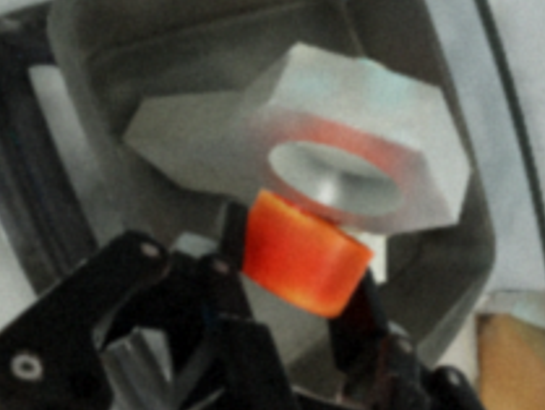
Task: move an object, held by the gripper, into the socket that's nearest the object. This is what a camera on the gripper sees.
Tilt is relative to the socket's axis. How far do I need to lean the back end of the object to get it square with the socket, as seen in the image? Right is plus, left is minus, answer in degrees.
8°
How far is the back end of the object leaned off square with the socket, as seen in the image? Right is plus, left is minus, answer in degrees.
-8°
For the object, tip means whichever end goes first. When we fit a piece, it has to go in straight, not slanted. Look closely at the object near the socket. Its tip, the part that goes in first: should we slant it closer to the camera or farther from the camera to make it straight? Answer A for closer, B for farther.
B
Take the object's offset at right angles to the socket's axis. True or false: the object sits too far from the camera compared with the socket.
True
